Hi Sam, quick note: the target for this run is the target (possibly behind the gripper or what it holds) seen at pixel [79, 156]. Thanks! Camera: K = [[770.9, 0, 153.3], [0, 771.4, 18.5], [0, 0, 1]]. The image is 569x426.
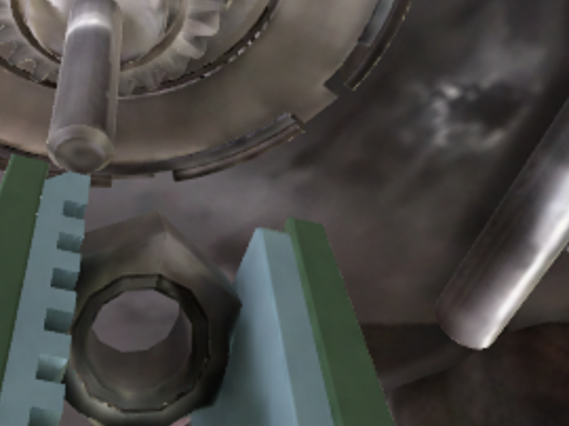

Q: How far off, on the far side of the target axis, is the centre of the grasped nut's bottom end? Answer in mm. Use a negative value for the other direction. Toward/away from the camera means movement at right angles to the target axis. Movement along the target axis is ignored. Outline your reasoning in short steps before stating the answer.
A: Leading end at [133, 305], target at [79, 156]
Gap along the axis ≈ 29.2 mm
Pushed straight on, it lands at [139, 111]
Its miss has a component of 48.5 px nearer to the camera
Scale that way ≈ 5.63 px/mm
Offset = 48.5 / 5.63 = 8.6 mm
So: -8.6

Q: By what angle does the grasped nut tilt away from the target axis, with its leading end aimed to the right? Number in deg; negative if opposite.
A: -4

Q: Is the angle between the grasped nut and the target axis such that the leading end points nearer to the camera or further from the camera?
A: further

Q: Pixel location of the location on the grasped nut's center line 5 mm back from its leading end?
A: [137, 327]

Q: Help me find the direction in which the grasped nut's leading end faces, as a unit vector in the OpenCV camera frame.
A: [-0.11, -0.03, 0.99]

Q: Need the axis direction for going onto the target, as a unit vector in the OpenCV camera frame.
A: [0.00, -0.55, 0.83]
